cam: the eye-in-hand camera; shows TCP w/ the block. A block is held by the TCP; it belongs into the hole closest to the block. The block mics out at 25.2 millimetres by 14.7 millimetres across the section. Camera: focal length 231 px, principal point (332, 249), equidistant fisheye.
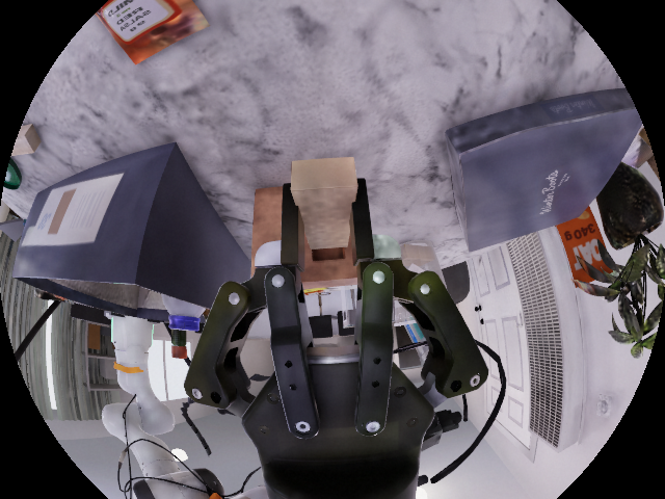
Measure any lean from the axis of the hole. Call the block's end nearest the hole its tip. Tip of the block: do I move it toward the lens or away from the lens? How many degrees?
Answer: Toward the lens, 5°

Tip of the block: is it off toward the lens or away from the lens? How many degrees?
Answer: Away from the lens, 5°

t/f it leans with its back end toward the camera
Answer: true

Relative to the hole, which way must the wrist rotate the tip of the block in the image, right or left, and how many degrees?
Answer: Left, 3 degrees

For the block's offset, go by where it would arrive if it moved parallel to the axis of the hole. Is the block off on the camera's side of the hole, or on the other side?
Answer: the camera's side

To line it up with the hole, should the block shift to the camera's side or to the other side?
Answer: the other side

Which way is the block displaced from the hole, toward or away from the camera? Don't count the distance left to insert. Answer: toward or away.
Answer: toward
